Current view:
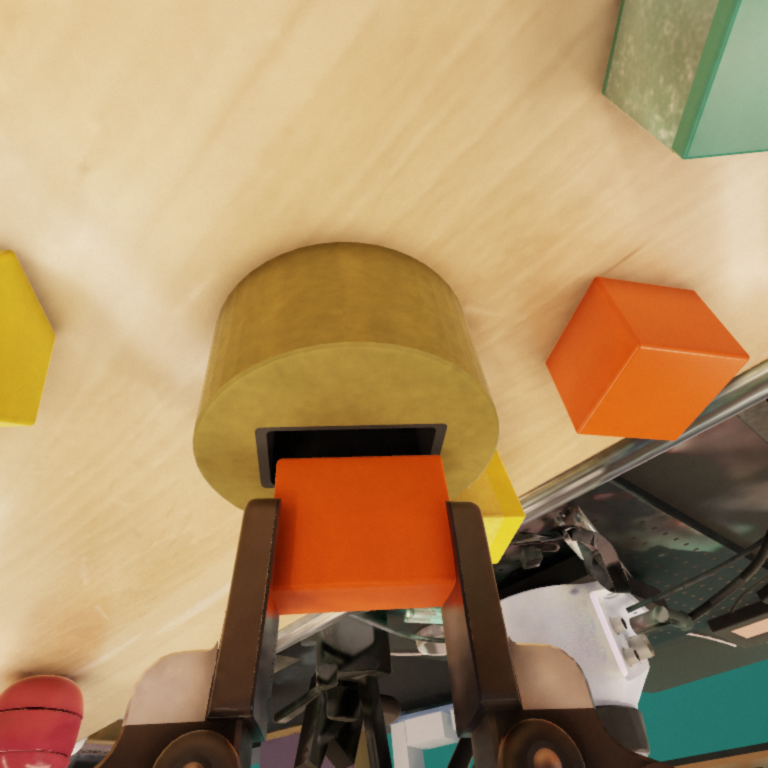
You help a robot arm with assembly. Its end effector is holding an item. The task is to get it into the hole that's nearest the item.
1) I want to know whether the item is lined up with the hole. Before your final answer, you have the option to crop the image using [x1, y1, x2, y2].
[120, 270, 490, 640]
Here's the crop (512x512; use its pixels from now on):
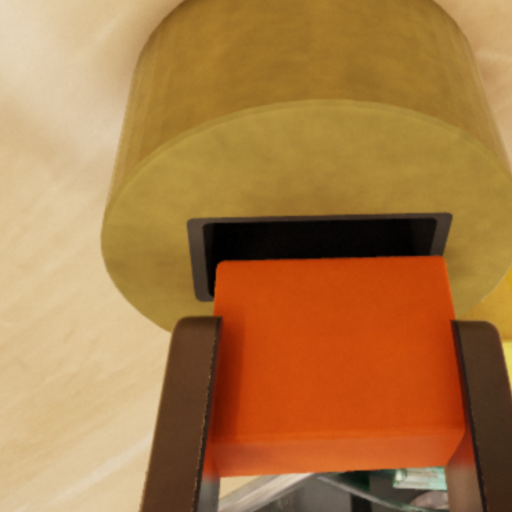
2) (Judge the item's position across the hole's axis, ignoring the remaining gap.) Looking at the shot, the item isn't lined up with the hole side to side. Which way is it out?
Right
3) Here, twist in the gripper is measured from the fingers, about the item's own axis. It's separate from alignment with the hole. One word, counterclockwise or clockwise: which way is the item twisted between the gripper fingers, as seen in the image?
counterclockwise
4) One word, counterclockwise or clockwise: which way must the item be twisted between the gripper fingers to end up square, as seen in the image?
clockwise
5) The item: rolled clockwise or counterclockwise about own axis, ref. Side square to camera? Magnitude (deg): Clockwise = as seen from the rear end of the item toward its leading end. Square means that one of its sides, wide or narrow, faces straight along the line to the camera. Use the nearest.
clockwise, 3°
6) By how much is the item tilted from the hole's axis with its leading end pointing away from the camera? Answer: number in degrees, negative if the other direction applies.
1
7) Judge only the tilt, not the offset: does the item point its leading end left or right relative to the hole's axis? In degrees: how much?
right, 1°
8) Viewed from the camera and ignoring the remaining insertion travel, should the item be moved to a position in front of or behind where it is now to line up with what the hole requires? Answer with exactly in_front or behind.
in_front
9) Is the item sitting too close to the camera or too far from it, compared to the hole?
Too far
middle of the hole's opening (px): x=319, y=259
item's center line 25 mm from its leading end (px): x=336, y=433
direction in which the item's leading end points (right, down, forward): [-0.07, -0.70, 0.71]
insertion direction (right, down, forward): [-0.10, -0.71, 0.69]
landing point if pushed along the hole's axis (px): x=328, y=265
